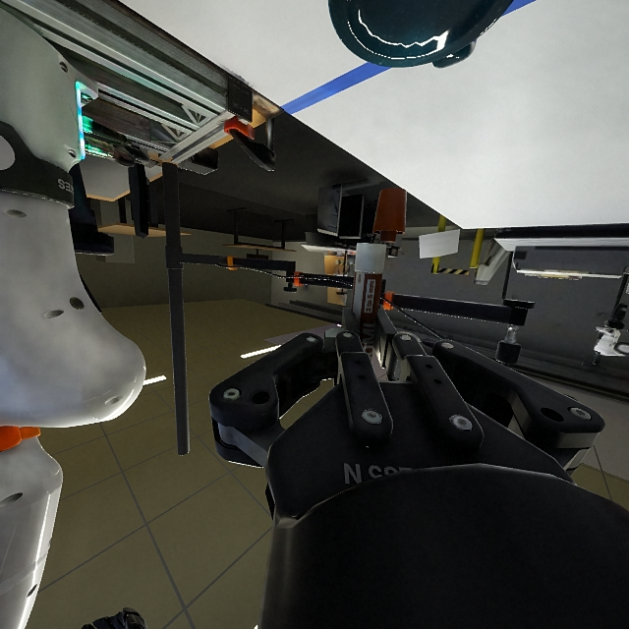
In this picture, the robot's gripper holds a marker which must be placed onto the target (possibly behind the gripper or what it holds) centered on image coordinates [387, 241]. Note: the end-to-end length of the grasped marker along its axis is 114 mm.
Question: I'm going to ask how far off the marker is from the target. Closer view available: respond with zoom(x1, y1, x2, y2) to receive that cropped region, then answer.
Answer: zoom(300, 200, 400, 300)
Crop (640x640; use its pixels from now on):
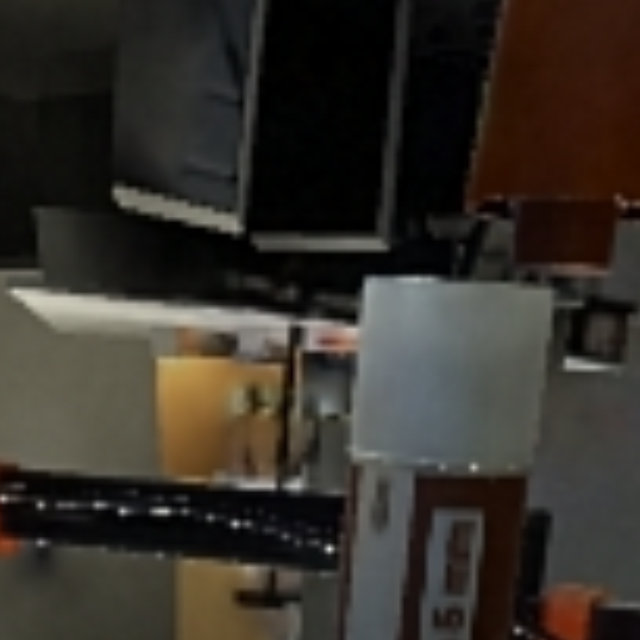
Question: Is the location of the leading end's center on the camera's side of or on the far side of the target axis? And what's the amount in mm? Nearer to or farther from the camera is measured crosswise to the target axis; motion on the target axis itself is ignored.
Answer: Hard to tell from this view: somewhere between 7.0 mm to the camera's side and 16.0 mm to the far side. I'd look again from closer, or from another side.
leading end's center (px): (459, 281)
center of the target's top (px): (559, 269)
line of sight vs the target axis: 85°
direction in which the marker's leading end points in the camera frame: [0.05, -0.96, -0.27]
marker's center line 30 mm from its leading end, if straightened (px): (426, 595)
